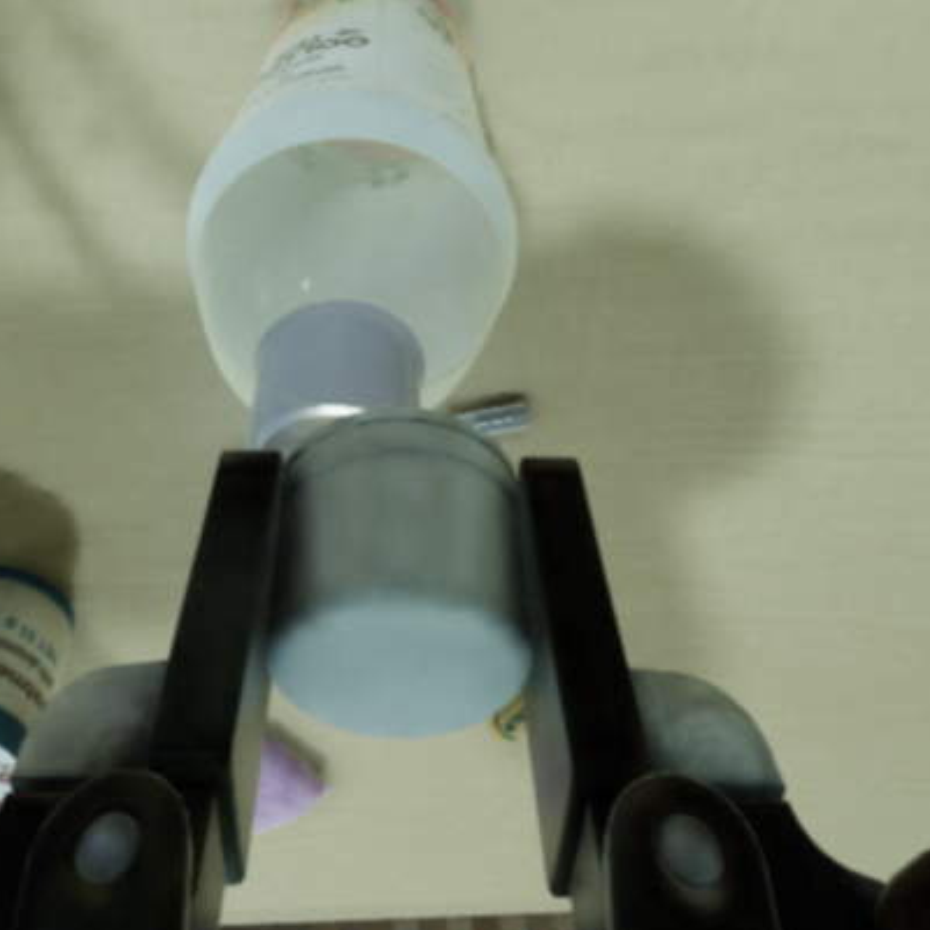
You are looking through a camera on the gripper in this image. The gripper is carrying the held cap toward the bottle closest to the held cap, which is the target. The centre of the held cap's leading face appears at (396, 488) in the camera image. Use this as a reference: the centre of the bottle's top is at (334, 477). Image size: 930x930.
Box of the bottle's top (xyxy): [243, 405, 424, 541]
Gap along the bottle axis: 3.6 mm

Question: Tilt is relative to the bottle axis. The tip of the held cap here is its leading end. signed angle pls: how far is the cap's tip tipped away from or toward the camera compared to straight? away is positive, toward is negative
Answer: -6°

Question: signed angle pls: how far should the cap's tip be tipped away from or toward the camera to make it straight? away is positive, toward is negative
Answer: +6°

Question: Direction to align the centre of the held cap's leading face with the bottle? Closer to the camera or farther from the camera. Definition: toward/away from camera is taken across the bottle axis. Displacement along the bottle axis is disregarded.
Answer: Farther

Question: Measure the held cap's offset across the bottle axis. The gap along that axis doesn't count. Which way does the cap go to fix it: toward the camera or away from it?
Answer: Away from the camera, 1.9 mm.
